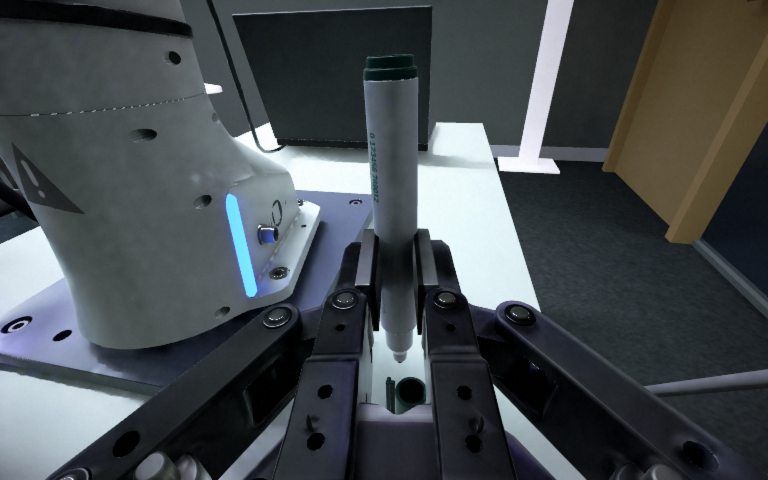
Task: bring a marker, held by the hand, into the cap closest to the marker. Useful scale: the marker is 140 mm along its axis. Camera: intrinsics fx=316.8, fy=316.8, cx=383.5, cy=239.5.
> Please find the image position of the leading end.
(400, 361)
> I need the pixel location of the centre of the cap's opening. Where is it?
(411, 391)
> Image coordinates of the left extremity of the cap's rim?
(398, 390)
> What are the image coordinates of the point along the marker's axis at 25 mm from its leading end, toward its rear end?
(399, 328)
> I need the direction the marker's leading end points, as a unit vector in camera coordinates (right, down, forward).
[0.05, 0.85, 0.52]
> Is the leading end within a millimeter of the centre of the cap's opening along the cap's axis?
no
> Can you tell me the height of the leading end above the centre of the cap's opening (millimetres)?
16.5 mm
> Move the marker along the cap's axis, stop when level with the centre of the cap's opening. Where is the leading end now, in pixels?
(400, 380)
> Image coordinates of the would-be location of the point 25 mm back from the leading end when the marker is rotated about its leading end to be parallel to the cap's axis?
(399, 328)
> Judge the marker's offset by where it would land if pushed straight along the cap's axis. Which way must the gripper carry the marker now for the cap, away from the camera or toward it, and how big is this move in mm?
Toward the camera, 6.0 mm.
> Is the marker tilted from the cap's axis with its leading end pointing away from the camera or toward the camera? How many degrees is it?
0°
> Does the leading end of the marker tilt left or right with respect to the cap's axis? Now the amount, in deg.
right, 1°
